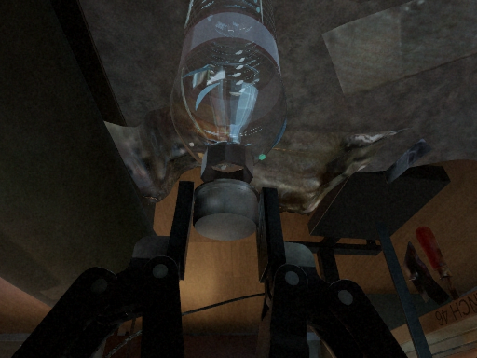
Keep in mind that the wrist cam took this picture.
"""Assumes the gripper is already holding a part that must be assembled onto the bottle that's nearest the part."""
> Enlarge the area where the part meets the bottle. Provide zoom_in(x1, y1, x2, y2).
zoom_in(160, 130, 290, 260)
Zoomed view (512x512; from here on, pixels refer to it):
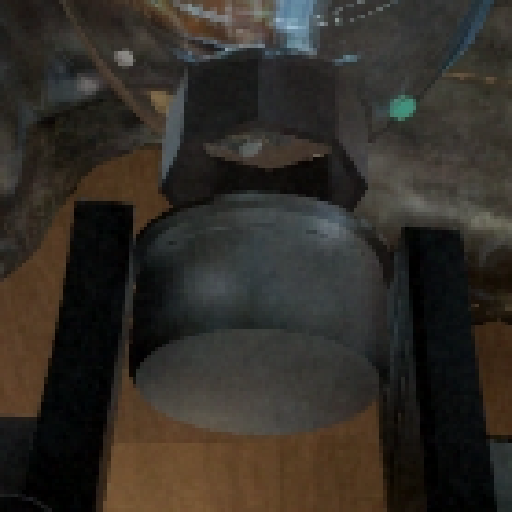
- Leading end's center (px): [262, 263]
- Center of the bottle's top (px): [264, 189]
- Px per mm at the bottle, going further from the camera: 5.3
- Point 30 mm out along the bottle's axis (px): [257, 417]
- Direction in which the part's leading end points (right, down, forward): [0.01, -0.83, 0.56]
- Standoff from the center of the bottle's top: 7.7 mm
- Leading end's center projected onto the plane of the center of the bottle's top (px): [263, 211]
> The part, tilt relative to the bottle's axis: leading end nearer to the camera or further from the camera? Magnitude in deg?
4.0 deg nearer
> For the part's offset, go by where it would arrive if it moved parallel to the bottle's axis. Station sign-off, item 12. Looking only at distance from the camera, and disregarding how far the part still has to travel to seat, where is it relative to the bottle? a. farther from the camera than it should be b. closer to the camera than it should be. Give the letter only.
a
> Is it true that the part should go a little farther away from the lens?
No
